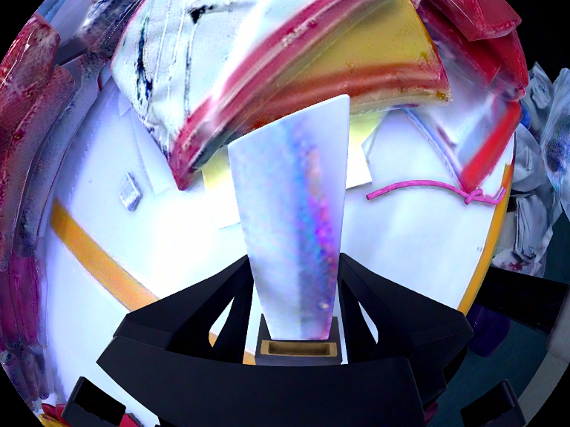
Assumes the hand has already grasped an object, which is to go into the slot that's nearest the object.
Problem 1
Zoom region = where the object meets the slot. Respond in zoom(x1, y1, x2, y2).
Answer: zoom(140, 140, 410, 410)
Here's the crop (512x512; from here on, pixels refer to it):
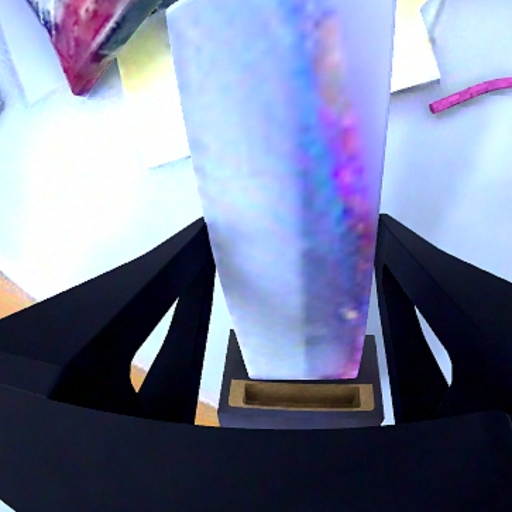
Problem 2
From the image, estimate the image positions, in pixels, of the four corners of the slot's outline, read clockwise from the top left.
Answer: (244, 383), (359, 386), (360, 408), (242, 404)
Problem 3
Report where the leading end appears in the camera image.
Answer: (303, 373)
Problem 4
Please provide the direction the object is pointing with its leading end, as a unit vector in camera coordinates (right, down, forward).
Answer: [0.05, 0.88, 0.48]
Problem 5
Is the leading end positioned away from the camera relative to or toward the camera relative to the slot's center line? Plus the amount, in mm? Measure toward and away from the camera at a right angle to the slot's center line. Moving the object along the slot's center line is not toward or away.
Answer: Away, 7 mm
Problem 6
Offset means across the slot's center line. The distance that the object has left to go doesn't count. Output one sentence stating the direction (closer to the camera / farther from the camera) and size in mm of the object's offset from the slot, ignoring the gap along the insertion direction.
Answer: The object is 7 mm farther from the camera.
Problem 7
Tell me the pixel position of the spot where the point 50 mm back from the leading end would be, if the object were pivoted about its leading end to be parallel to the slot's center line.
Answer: (315, 296)
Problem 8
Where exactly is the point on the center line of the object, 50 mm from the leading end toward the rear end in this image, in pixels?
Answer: (303, 296)
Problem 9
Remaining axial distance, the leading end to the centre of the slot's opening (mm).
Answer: 8 mm
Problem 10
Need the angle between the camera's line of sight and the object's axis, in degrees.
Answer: 29.2 degrees
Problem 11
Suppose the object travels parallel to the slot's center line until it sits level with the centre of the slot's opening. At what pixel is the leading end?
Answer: (301, 382)
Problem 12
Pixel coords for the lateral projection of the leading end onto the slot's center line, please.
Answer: (303, 388)
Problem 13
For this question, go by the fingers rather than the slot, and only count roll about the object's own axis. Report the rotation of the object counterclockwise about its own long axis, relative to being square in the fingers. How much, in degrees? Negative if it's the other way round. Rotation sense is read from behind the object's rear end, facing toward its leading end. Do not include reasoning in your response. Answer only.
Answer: -0.4
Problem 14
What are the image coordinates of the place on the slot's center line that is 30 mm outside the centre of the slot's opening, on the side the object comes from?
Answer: (309, 361)
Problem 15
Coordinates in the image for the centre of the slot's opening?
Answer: (302, 397)
